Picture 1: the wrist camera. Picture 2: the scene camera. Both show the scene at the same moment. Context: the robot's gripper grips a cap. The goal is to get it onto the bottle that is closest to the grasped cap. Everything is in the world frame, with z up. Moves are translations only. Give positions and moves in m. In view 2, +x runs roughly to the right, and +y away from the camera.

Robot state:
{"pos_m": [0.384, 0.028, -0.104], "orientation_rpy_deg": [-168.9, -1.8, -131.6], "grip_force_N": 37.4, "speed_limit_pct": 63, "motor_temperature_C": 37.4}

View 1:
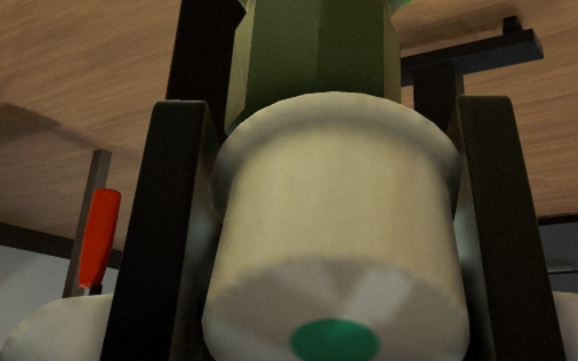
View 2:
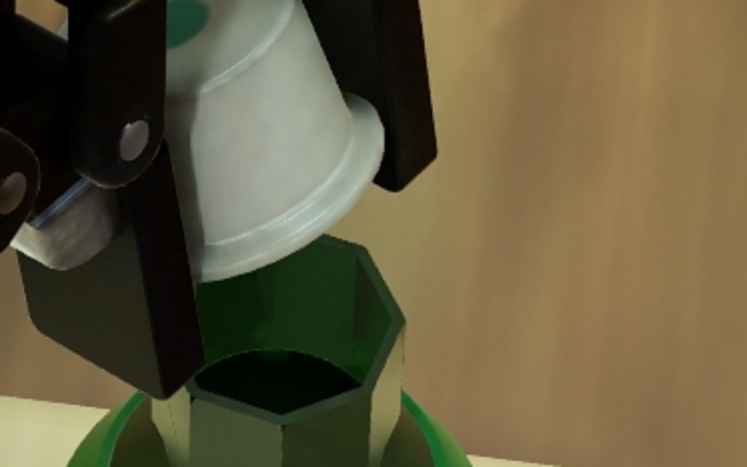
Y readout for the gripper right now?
0.028
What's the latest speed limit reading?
63%
